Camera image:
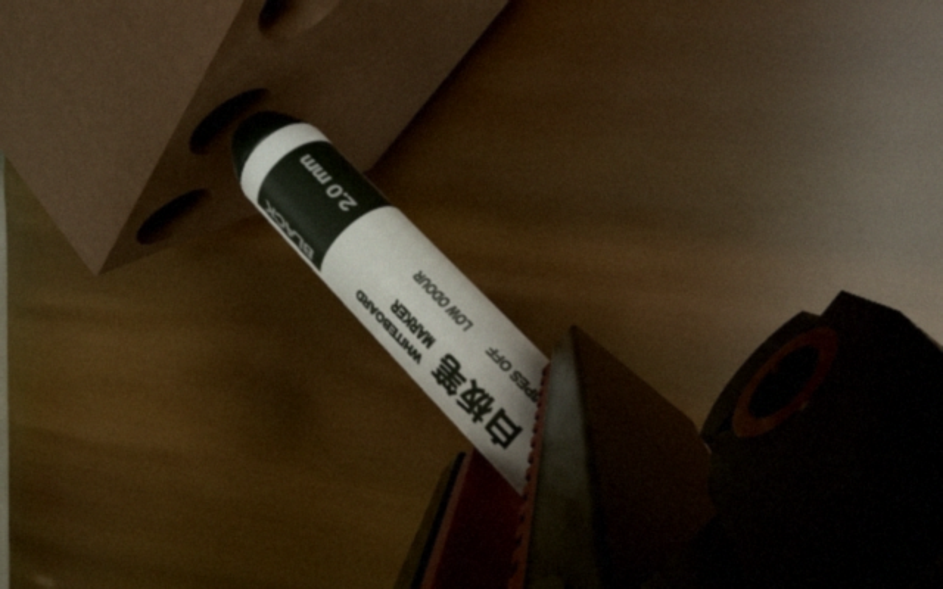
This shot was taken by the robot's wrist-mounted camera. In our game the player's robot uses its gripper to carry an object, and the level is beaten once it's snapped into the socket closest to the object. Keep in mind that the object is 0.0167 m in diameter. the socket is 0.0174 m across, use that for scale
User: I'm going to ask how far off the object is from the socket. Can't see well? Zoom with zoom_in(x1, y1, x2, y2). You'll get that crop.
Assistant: zoom_in(70, 80, 450, 460)
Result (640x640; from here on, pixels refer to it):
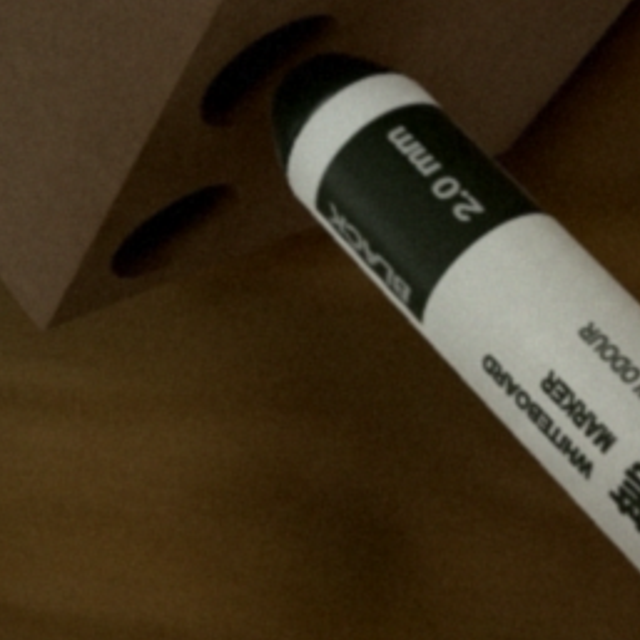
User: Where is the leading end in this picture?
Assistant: x=311, y=92
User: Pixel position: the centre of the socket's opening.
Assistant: x=273, y=72
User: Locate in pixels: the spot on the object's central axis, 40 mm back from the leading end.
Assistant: x=561, y=352
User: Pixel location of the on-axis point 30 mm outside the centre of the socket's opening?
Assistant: x=449, y=301
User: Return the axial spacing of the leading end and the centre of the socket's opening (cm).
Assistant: 0.39 cm
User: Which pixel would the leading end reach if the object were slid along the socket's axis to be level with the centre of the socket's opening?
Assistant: x=288, y=62
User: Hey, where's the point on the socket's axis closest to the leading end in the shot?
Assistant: x=296, y=101
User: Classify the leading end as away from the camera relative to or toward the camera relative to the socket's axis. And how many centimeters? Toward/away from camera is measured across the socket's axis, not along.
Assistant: away, 0.02 cm
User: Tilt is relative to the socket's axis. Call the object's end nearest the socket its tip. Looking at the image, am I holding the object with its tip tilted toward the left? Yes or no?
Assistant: Yes
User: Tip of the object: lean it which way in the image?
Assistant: Right
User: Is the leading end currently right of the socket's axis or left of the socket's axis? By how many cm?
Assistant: right, 0.18 cm
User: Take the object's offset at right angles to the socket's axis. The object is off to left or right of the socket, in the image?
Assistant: Right
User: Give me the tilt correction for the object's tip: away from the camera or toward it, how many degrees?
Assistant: Toward the camera, 16°
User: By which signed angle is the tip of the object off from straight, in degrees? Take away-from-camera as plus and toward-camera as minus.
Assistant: +16°
